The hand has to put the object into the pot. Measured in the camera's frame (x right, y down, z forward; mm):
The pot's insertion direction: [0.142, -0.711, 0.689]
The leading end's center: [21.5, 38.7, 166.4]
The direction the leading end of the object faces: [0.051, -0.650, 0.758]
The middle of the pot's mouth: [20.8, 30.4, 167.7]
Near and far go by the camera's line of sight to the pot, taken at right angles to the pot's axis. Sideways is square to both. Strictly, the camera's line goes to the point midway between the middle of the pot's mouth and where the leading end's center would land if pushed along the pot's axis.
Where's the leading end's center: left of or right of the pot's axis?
right

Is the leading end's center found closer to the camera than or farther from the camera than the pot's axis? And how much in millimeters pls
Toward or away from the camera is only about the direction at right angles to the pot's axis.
farther, 4.9 mm

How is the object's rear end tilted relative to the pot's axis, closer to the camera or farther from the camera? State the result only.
closer

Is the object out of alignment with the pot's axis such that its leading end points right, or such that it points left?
left
